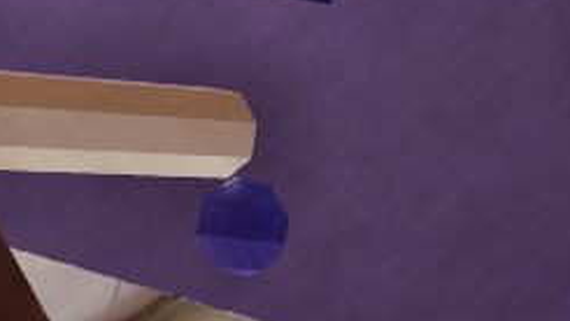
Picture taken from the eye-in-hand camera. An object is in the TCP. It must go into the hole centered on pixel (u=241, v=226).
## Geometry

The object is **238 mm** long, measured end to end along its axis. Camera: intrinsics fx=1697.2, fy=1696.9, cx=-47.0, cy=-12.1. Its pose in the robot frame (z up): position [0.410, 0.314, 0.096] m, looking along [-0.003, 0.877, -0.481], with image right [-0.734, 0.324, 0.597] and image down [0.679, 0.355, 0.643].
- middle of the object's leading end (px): (220, 132)
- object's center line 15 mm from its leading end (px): (80, 124)
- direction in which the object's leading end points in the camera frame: [0.74, 0.09, 0.67]
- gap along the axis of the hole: 28 mm
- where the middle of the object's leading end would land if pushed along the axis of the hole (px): (337, 162)
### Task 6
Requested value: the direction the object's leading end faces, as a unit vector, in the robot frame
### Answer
[-0.48, 0.86, 0.18]
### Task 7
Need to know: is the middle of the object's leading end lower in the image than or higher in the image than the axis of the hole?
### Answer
higher
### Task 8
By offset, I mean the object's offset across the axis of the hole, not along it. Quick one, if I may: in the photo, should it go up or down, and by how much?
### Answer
Down, 7 mm
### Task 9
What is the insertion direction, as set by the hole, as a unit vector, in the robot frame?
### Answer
[-0.26, 0.97, 0.00]
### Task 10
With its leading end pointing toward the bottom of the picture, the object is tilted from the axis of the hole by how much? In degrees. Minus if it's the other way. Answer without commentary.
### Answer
-6
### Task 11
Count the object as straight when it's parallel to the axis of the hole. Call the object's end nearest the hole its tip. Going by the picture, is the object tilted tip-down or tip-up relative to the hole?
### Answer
tip-up
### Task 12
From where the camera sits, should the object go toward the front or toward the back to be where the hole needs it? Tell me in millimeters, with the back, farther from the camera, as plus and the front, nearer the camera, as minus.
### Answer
+8 mm
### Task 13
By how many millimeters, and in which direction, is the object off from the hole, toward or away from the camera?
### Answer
8 mm toward the camera
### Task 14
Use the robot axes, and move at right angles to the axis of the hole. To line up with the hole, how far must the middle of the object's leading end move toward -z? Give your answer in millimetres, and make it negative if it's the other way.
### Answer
2
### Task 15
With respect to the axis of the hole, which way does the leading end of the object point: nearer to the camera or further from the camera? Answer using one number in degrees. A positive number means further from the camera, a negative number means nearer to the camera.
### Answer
-16
